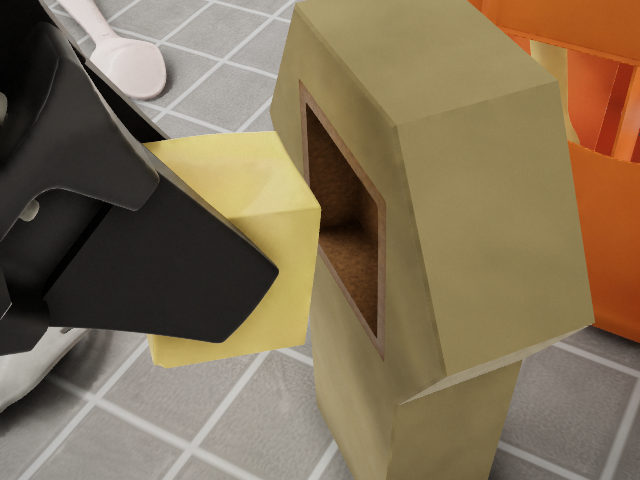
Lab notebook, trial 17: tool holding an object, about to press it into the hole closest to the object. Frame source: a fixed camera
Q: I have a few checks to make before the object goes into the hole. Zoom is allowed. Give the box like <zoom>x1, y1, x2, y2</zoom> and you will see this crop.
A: <zoom>140, 30, 530, 420</zoom>
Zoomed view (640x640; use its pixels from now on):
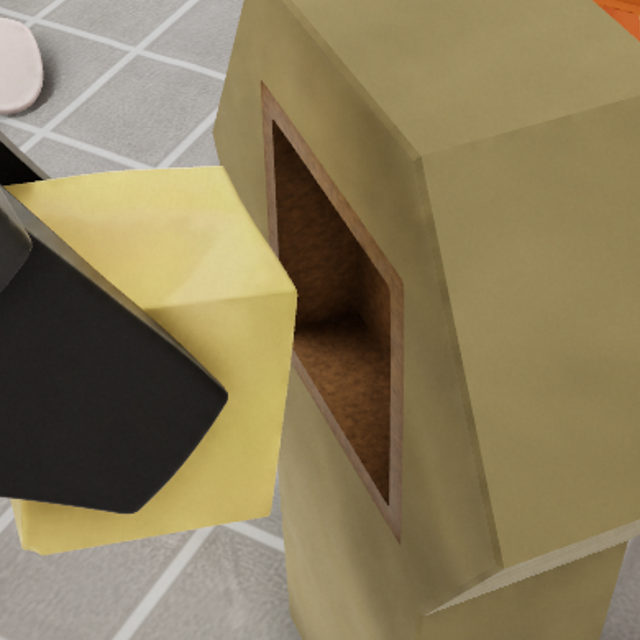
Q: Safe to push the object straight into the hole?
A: Not yet. Tilt the object's back end 10° down in the image and 2° away from the camera, pivoting on its leading end. Twist it 7° clockwise, as seen from its back end. Then guide it straight in.
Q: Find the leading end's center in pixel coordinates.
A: (253, 334)
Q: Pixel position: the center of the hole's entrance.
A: (330, 313)
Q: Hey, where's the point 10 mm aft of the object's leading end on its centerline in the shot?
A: (182, 343)
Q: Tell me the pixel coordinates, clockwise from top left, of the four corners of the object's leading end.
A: (225, 163), (301, 289), (282, 513), (214, 371)
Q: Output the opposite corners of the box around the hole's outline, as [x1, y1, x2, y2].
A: [271, 116, 393, 508]
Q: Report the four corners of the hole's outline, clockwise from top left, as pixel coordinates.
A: (271, 116), (393, 285), (389, 508), (282, 333)
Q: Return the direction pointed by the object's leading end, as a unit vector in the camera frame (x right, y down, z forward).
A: [0.95, -0.11, 0.30]
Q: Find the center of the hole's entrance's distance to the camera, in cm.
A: 20.1 cm
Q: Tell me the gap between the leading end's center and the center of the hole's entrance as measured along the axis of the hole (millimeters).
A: 11.5
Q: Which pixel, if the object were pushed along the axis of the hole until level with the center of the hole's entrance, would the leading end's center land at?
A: (329, 311)
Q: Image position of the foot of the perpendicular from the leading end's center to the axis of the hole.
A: (254, 336)
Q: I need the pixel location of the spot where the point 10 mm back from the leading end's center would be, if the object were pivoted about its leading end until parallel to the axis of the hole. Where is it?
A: (184, 355)
